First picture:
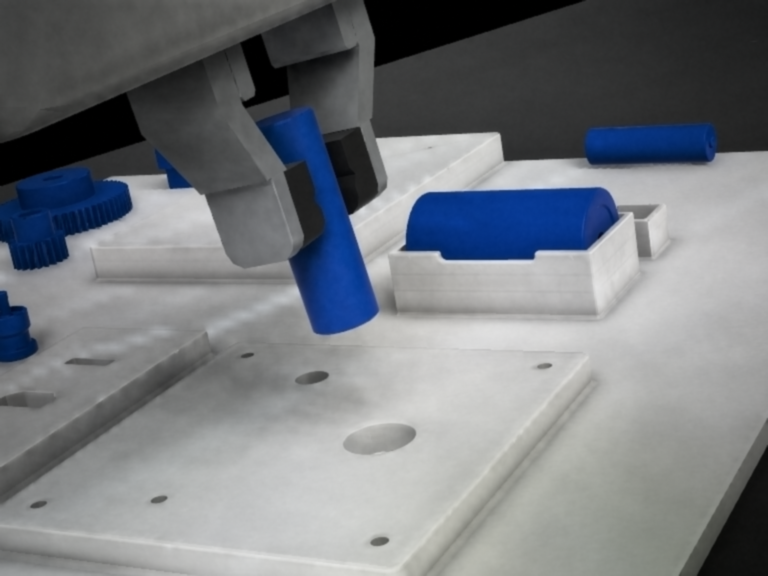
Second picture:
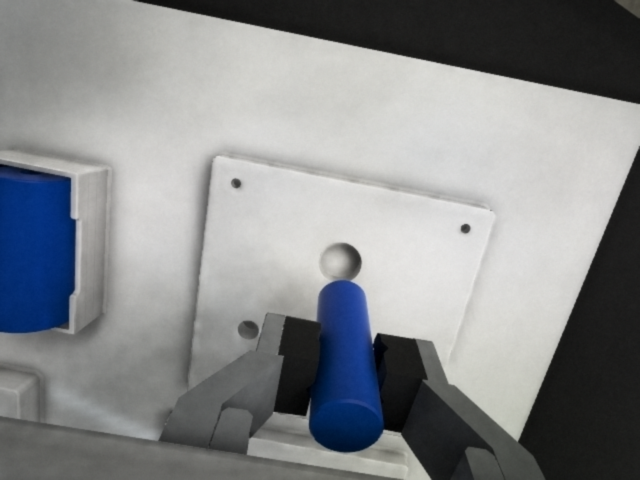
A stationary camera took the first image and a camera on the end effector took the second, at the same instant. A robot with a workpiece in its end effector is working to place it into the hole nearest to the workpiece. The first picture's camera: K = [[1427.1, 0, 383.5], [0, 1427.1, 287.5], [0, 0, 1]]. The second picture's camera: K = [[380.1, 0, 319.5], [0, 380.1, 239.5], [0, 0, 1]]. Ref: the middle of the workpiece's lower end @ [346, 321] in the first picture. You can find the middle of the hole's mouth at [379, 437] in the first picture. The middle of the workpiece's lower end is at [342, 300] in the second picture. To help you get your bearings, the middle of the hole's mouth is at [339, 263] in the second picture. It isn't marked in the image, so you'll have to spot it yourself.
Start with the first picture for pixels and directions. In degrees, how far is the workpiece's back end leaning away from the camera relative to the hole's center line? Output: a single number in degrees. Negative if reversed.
3

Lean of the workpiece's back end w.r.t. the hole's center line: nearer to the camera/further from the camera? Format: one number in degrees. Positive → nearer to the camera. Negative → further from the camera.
-3

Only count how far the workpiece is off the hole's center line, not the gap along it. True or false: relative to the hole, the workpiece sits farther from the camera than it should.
True

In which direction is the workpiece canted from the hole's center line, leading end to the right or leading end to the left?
right

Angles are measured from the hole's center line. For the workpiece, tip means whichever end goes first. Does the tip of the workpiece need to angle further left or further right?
Further left

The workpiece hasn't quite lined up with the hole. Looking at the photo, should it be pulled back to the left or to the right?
It should be pulled back to the right.

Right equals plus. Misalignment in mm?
-2.7 mm
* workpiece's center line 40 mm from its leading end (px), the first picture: [290, 156]
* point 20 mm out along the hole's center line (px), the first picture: [365, 359]
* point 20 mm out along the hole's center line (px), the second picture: [340, 281]
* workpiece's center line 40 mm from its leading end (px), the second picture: [345, 395]
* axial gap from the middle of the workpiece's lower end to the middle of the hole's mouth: 29.5 mm
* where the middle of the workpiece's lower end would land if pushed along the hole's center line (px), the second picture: [340, 269]
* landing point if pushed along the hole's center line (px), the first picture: [367, 438]

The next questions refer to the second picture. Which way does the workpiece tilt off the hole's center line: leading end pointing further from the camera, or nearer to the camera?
nearer

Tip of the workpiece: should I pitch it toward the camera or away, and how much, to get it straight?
Away, 9°
